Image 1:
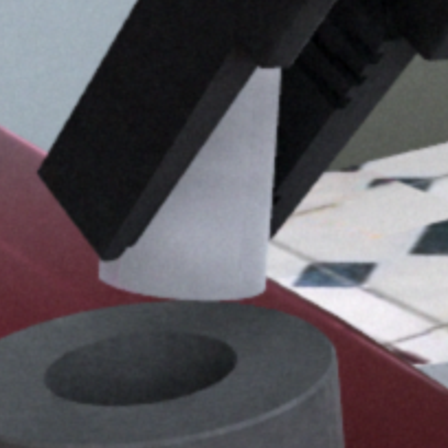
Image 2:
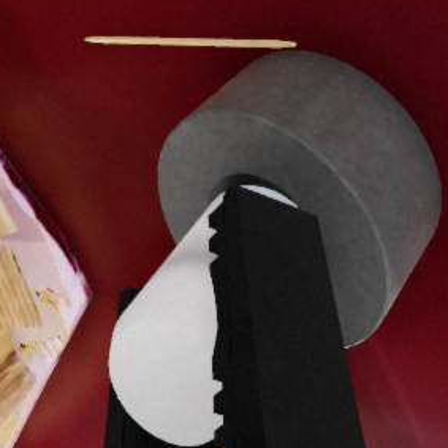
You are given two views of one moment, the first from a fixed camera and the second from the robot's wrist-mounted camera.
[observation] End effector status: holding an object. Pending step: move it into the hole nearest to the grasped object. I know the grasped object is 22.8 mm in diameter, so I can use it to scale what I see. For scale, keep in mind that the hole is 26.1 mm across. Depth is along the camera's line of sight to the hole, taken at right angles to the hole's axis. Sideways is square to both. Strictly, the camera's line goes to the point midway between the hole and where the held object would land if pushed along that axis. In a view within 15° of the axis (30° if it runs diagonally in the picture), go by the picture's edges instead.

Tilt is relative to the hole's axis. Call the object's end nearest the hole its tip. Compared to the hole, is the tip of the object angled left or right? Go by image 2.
Left.

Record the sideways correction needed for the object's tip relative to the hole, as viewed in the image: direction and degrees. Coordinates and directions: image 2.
Right, 4°

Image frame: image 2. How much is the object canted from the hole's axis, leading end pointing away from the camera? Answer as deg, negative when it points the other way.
12

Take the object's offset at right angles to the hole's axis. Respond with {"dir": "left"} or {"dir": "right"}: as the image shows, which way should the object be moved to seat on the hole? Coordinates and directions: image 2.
{"dir": "left"}

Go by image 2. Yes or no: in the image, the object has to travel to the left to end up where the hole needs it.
Yes

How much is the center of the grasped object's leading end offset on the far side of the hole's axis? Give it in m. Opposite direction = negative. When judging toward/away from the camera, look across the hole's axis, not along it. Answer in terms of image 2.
-0.0093

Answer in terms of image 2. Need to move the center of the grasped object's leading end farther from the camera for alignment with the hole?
Yes

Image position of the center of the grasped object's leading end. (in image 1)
(182, 281)

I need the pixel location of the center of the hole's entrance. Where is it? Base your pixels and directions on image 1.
(140, 367)

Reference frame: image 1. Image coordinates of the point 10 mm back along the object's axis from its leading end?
(188, 207)

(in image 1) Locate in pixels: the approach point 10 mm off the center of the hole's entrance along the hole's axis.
(132, 295)

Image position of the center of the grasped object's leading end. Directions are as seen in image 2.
(261, 246)

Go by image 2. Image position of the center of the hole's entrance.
(263, 234)

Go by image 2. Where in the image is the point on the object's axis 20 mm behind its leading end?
(207, 324)

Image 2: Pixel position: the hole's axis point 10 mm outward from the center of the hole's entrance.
(232, 270)

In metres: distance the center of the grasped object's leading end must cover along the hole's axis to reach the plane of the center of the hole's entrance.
0.0090 m

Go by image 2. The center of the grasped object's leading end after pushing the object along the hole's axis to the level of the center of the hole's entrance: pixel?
(288, 214)

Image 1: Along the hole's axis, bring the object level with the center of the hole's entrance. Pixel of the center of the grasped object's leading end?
(188, 344)

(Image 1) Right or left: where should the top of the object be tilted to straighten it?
left

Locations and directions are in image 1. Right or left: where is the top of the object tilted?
right

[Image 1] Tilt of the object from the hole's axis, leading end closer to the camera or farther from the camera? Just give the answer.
Closer

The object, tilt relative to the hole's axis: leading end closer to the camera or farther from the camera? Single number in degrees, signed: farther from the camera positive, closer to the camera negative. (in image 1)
-7
